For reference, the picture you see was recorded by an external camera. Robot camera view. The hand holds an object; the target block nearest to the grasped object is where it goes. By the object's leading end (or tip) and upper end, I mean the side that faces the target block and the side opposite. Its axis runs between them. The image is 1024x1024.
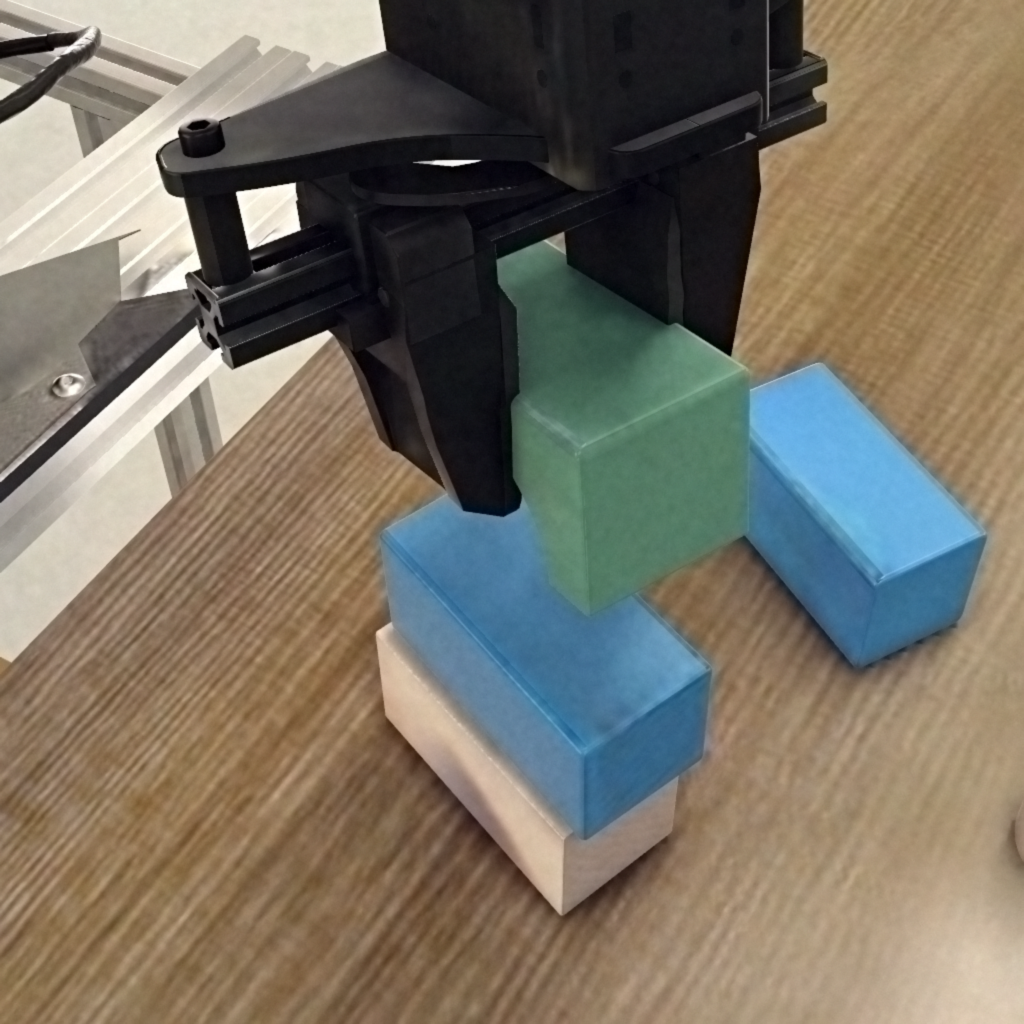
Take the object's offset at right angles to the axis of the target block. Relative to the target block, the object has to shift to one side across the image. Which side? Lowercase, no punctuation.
left
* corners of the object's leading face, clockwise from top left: (379, 432), (525, 366), (751, 534), (589, 620)
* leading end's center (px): (554, 480)
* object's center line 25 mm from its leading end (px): (540, 348)
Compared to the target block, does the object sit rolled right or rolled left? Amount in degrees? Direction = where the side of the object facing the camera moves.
left, 2.8 degrees
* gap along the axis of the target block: 34.2 mm
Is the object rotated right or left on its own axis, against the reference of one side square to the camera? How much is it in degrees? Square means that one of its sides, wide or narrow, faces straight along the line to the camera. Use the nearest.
right, 30.8 degrees
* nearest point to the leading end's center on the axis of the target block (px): (538, 463)
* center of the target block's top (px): (539, 595)
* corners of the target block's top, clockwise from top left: (373, 529), (503, 459), (719, 667), (582, 756)
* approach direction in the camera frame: [0.02, 0.67, 0.74]
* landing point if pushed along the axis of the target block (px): (553, 612)
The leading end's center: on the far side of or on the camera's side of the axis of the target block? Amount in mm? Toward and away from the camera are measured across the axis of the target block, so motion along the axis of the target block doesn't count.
camera's side, 3.8 mm
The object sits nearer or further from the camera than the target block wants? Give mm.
Nearer, 3.8 mm.
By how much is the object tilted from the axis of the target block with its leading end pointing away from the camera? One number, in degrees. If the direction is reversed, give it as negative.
-9.8
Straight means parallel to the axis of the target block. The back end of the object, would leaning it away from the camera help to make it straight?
No
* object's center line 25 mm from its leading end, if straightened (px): (554, 365)
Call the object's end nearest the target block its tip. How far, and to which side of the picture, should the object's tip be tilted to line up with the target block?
4.9° to the left
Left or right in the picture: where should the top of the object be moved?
Right
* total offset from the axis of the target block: 4.5 mm
